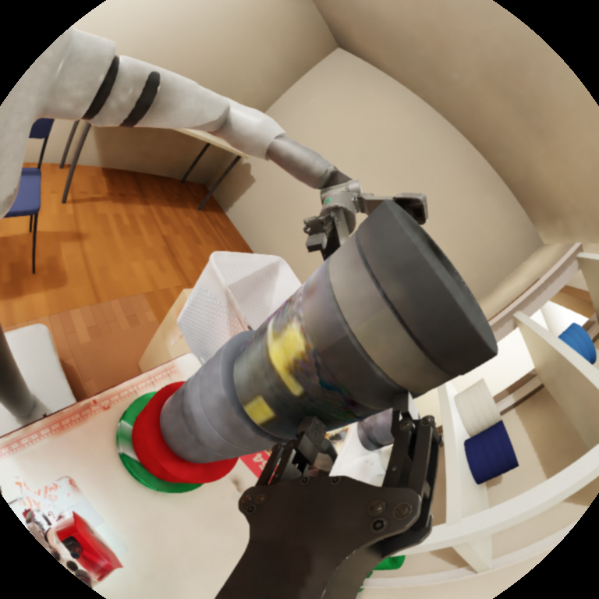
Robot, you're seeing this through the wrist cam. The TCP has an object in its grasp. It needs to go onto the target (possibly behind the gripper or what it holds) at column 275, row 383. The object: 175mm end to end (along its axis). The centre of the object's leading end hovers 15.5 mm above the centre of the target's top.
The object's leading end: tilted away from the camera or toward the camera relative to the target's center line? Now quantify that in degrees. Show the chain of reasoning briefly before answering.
Leading end at x=287, y=382
50 mm back along its center line: x=320, y=362
If it were straight, that would be at x=325, y=359
The difference has a component of 5.3 px toward the camera
At about 0.59 px/mm, that's 5.3 / 0.59 = 9.0 mm
Its rear end leans asin(9.0 / 50) = 10° that way, so its leading end points away from the camera
Answer: Away, 10°
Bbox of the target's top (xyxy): [220, 330, 318, 443]
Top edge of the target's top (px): x=245, y=330
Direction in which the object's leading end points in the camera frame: [-0.58, 0.56, 0.59]
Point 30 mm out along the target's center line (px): x=295, y=371
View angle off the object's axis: 40°
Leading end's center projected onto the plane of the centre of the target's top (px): x=277, y=388
